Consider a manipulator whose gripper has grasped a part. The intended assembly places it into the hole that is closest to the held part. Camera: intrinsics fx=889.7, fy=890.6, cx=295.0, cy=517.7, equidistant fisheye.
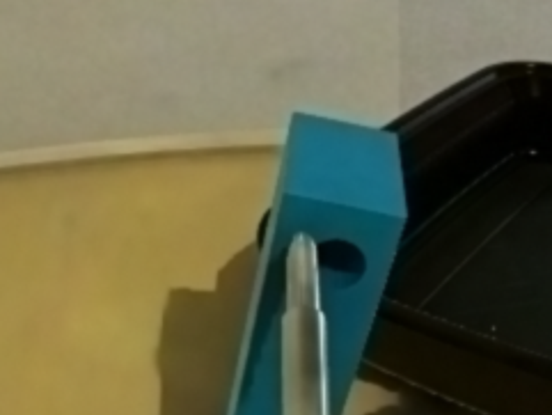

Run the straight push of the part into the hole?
Not yet. Swing the part's rear end 4° left and 12° closer to the camera, pivoting on its leading end. Move the part 7.0 mm right and 9.3 mm farther from the camera. Then guide it straight in.

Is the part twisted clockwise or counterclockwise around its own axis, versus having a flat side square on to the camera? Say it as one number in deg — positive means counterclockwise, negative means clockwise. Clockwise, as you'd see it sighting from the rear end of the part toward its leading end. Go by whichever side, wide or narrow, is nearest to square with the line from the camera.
-18
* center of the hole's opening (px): [336, 264]
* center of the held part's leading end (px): [301, 233]
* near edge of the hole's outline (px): [337, 239]
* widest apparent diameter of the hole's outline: 60 px
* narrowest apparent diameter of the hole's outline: 50 px
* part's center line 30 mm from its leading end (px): [304, 354]
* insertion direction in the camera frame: [0.04, -0.75, 0.66]
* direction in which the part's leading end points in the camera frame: [-0.02, -0.87, 0.49]
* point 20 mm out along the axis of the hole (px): [335, 324]
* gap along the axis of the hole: 3.8 mm
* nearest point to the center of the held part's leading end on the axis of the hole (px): [335, 275]
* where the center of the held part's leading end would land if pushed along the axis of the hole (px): [301, 223]
